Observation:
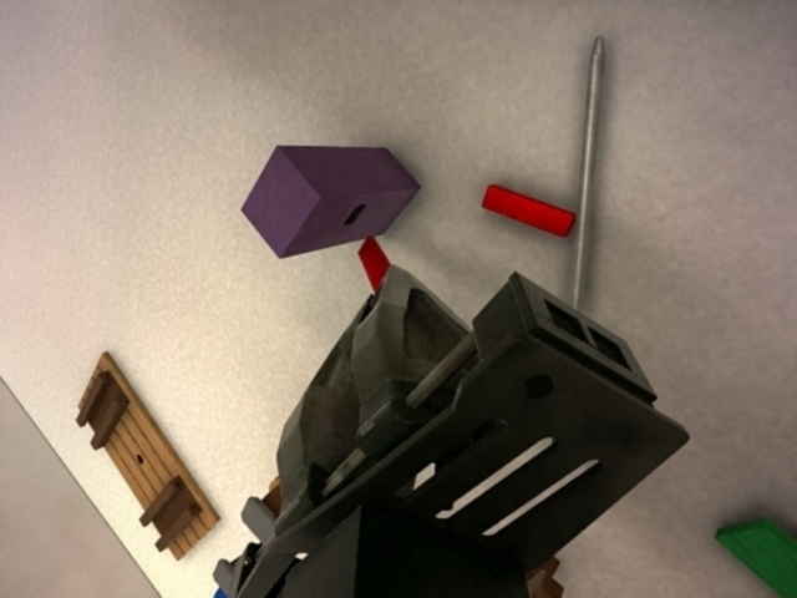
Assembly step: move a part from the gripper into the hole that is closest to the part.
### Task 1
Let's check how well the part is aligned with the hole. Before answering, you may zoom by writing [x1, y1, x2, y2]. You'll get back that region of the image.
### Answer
[310, 190, 440, 320]
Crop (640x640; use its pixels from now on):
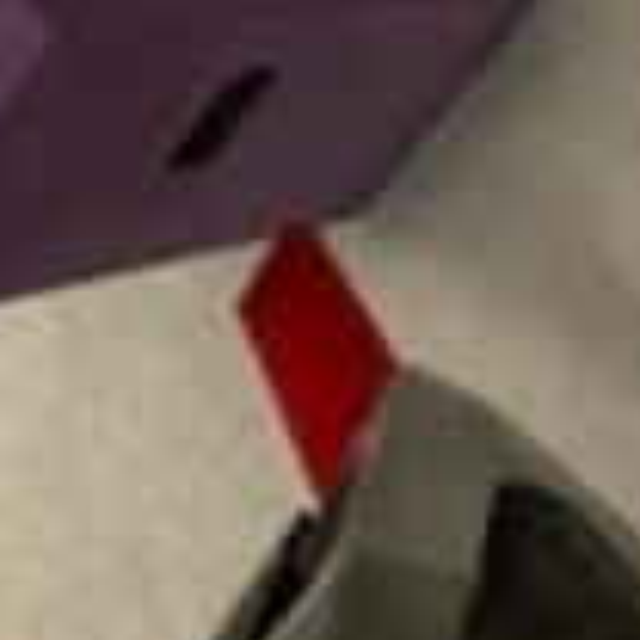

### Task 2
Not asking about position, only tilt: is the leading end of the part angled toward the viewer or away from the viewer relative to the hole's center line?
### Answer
away

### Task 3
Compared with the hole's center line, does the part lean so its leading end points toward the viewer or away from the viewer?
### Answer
away

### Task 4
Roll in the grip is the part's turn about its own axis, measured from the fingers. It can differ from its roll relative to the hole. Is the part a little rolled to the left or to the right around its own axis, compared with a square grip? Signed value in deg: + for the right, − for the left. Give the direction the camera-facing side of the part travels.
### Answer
-4

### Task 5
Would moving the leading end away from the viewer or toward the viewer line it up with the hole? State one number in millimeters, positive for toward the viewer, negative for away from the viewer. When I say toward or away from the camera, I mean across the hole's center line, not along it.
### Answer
5.2

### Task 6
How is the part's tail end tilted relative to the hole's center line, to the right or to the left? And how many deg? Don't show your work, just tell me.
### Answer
left, 9 deg

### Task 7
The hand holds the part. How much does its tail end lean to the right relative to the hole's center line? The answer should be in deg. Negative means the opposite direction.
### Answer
-9

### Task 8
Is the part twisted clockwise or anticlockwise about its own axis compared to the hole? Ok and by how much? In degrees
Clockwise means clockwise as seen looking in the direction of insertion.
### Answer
anticlockwise, 2 deg

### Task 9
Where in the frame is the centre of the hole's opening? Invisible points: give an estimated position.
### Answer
(221, 119)

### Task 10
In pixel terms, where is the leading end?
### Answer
(271, 264)

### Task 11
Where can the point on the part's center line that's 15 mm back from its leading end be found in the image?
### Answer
(329, 372)

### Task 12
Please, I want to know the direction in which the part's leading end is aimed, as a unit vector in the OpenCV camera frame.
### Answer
[-0.39, -0.72, 0.57]

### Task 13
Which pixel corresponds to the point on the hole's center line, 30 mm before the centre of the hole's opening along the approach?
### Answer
(423, 356)

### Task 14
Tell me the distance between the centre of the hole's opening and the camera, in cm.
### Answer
23.6 cm

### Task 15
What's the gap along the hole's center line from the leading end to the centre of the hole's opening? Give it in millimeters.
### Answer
12.2 mm

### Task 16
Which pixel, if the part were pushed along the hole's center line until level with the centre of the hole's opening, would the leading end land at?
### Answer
(193, 170)
